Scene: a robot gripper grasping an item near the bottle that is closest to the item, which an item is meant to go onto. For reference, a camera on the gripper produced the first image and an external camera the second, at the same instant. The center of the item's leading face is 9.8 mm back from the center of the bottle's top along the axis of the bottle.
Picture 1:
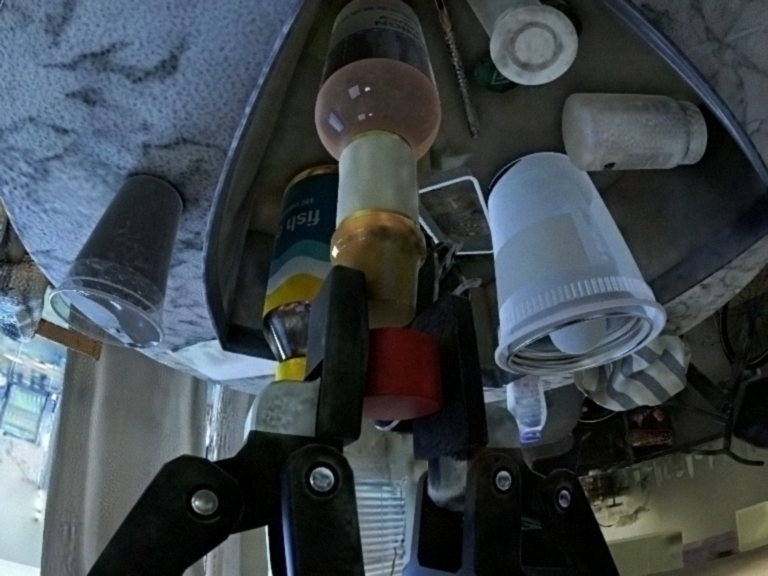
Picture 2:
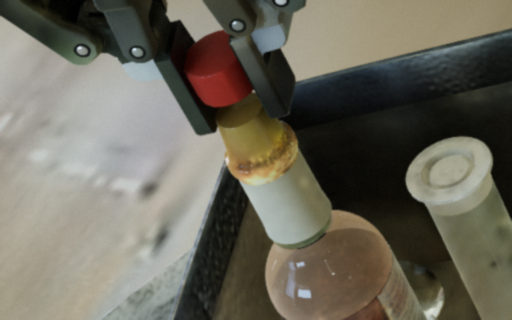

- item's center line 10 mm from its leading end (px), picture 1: (387, 389)
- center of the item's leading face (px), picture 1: (387, 348)
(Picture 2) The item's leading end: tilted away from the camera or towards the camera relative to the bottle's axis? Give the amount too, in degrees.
1 deg towards
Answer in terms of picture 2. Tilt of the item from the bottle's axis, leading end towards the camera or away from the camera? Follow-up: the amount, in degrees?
1 deg towards
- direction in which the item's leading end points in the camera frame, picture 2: [0.39, 0.70, 0.60]
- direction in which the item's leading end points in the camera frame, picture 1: [-0.01, -0.85, 0.53]
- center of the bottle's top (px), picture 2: (239, 109)
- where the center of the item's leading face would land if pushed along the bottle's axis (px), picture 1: (386, 311)
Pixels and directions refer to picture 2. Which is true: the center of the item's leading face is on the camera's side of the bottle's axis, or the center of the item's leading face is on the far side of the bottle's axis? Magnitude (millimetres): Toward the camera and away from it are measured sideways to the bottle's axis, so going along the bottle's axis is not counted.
3 mm to the far side
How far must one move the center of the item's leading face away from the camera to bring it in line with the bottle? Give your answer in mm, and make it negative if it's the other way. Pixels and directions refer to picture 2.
-3
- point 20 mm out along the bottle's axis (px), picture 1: (380, 394)
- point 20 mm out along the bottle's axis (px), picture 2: (216, 68)
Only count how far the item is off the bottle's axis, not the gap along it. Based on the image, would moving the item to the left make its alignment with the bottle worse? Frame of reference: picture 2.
No
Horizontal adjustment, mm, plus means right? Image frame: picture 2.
-2 mm
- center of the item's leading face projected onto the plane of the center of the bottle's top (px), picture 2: (241, 103)
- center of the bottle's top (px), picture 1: (379, 316)
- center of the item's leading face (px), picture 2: (230, 83)
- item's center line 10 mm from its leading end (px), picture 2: (219, 62)
